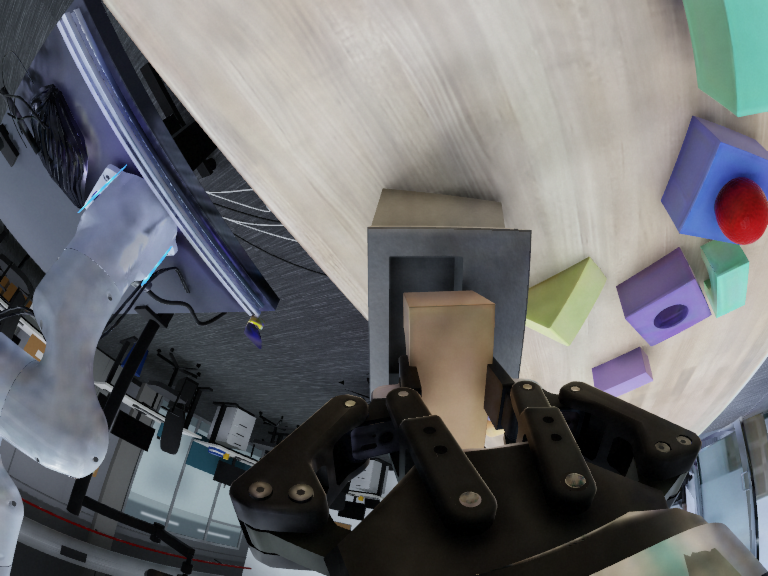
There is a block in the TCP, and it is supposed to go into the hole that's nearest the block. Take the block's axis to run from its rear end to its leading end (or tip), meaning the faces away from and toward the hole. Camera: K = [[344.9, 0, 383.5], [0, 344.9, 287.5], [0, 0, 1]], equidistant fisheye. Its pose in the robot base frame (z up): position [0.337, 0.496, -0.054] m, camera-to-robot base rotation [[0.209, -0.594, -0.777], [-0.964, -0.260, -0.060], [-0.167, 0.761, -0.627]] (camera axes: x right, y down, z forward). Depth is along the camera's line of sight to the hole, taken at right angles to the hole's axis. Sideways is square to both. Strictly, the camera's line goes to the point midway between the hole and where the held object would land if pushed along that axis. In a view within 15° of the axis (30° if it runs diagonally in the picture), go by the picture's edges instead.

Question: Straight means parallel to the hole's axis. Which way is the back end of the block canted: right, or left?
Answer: It's canted right.
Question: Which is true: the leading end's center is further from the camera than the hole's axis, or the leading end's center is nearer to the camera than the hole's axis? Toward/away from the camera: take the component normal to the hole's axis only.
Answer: Further
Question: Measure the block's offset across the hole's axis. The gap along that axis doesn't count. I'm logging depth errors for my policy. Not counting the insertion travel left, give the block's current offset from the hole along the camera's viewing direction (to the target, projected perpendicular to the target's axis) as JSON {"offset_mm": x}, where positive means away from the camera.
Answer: {"offset_mm": 18.1}
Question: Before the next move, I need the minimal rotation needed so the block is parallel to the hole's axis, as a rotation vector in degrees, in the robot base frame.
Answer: [0, -3, 0]
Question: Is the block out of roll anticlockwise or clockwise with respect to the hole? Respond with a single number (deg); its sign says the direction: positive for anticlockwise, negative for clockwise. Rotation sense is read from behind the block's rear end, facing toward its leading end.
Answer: 1.2
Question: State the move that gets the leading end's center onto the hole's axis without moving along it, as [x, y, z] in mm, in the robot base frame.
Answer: [10.8, 11.2, -9.4]
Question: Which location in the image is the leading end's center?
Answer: (437, 358)
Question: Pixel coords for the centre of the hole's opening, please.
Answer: (424, 327)
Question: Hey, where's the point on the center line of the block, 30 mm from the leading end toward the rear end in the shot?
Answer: (447, 380)
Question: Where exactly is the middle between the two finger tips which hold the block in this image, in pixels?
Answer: (444, 371)
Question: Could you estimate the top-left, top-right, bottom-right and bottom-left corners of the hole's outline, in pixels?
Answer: (388, 256), (463, 256), (456, 389), (388, 390)
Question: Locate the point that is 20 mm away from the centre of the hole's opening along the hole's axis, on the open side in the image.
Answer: (429, 339)
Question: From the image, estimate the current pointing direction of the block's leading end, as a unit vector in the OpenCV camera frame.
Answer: [-0.01, -0.15, 0.99]
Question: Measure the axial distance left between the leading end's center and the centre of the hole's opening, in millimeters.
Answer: 4.5 mm
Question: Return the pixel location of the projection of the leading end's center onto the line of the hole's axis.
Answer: (425, 329)
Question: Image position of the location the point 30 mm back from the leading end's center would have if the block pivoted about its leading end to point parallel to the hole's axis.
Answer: (446, 382)
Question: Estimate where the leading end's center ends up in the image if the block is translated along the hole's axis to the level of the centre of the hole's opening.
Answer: (436, 355)
